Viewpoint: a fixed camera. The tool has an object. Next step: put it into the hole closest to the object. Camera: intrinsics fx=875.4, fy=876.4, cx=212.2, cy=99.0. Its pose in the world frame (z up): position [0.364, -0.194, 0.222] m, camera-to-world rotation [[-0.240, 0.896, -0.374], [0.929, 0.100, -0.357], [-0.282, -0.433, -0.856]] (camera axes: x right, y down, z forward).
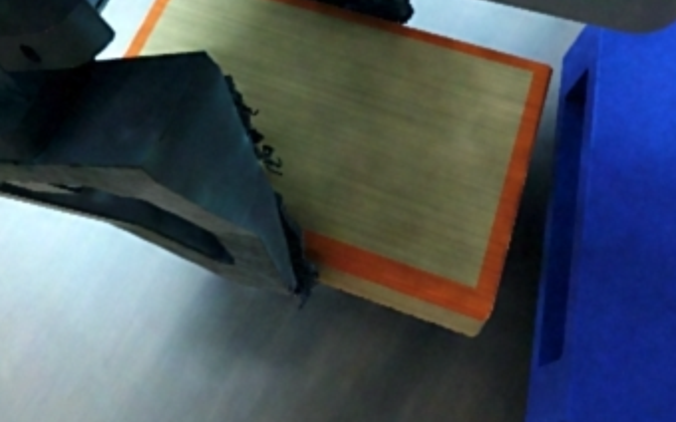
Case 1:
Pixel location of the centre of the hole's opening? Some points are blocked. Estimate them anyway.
[563, 213]

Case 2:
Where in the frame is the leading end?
[517, 195]

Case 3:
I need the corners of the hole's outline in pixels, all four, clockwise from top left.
[589, 65], [562, 358], [537, 368], [564, 96]

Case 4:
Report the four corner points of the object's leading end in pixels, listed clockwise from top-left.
[555, 63], [491, 314], [476, 340], [538, 101]

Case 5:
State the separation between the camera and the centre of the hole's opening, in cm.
20.8 cm

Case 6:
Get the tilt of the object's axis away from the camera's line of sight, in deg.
85 degrees

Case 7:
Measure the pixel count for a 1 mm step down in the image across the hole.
4.6

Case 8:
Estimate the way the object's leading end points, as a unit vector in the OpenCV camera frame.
[0.92, 0.29, -0.26]

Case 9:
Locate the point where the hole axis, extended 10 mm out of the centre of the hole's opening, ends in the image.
[517, 203]

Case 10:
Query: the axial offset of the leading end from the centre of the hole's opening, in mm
10.5 mm

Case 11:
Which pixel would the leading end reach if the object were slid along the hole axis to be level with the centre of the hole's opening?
[567, 206]

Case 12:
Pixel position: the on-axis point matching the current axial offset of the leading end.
[514, 203]

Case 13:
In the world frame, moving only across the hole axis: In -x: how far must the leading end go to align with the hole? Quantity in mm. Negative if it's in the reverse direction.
-1.1

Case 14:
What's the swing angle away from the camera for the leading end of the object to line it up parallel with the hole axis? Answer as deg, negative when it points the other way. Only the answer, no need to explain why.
7

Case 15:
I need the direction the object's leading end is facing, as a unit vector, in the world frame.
[0.14, 0.98, -0.16]

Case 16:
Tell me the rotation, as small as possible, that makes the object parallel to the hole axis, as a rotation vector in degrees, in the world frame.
[-4, 2, 8]

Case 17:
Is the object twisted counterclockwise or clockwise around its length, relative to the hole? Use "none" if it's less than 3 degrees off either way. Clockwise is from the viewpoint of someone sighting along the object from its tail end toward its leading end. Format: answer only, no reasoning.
Counterclockwise
